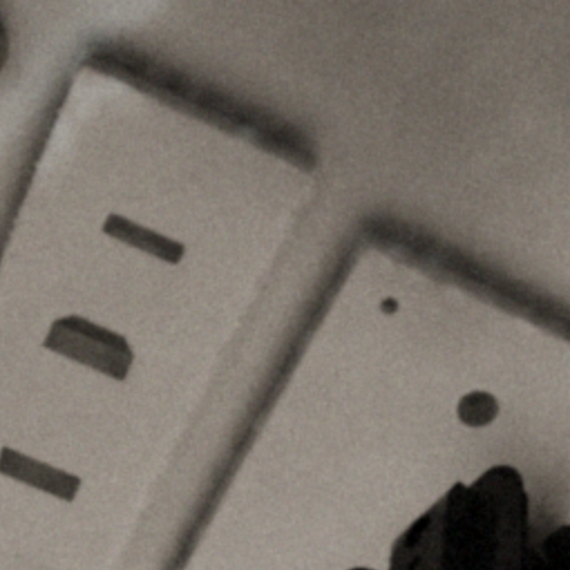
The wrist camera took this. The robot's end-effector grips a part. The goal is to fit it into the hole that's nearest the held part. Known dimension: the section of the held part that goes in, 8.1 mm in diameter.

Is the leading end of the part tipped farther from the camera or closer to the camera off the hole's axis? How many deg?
farther, 5 degrees

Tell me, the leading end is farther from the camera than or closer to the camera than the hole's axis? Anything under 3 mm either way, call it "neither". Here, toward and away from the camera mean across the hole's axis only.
neither

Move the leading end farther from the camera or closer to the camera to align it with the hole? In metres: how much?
farther, 0.0022 m

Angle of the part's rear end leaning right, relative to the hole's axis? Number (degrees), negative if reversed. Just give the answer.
-5
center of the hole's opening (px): (477, 409)
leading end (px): (500, 482)
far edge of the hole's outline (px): (482, 425)
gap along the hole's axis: 0.0298 m
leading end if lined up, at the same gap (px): (498, 492)
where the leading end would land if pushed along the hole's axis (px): (480, 399)
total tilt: 7 degrees
